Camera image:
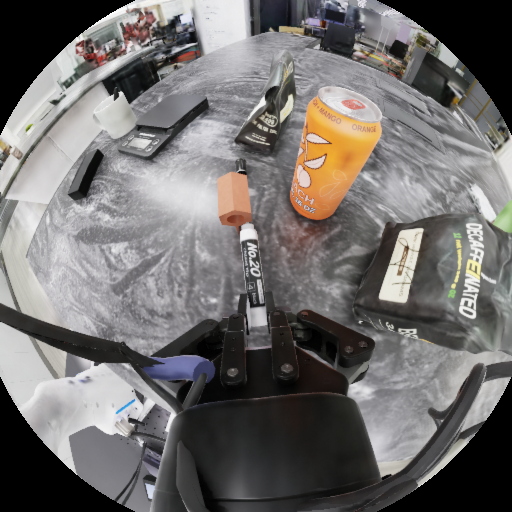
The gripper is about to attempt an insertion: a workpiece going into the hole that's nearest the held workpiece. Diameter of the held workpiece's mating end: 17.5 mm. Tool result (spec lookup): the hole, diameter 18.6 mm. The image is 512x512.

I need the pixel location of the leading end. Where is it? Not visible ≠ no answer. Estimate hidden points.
(247, 222)
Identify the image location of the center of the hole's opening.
(235, 219)
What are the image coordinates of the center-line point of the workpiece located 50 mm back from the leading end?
(252, 270)
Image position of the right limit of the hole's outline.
(244, 218)
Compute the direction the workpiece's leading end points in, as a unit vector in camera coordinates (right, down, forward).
[-0.12, -0.97, 0.22]
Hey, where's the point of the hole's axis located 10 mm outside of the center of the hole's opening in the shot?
(236, 227)
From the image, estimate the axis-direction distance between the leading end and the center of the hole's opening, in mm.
5.4 mm
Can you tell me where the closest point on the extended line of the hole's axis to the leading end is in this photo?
(236, 223)
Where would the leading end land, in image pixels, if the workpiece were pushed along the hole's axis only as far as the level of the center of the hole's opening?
(246, 217)
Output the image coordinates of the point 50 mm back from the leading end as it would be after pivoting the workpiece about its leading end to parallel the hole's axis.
(252, 269)
